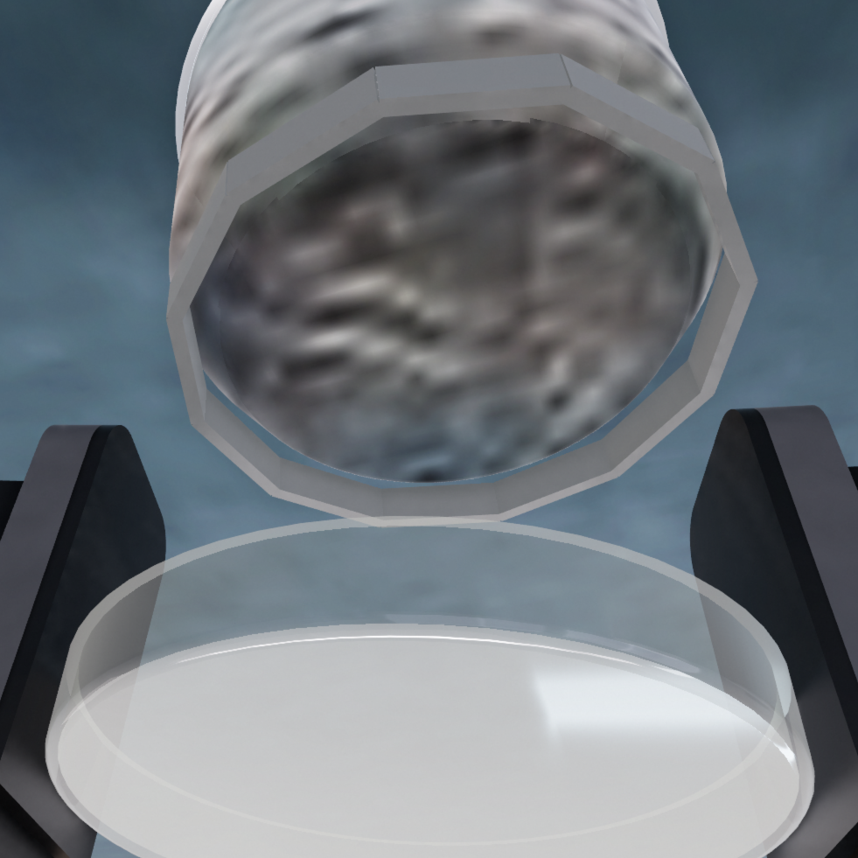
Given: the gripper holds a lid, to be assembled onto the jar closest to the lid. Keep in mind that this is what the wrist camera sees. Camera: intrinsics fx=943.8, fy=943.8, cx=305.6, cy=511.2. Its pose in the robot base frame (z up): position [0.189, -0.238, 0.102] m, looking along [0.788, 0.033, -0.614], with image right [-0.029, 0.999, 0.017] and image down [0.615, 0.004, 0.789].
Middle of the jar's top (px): (453,357)
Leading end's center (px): (412,727)
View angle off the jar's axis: 44°
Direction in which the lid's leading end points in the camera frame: [0.08, -0.79, 0.61]
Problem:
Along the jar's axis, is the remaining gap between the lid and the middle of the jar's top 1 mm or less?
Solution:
No
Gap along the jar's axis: 29.4 mm
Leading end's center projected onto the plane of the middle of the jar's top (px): (388,465)
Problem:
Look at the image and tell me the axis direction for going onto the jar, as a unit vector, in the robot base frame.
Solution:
[0.00, 0.00, -1.00]
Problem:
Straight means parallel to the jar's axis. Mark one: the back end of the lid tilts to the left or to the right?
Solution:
left
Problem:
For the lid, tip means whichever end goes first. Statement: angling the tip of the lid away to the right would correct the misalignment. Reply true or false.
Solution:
false
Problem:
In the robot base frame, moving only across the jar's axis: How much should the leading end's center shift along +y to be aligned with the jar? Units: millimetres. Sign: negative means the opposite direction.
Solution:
4.6
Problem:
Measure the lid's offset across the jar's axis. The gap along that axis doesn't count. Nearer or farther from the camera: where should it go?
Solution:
nearer
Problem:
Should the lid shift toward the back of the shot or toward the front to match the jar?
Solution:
Toward the front
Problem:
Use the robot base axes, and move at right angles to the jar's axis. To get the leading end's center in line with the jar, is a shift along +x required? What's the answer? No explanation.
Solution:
No
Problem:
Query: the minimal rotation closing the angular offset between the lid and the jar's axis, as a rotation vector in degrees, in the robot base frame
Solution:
[-5, 0, 0]
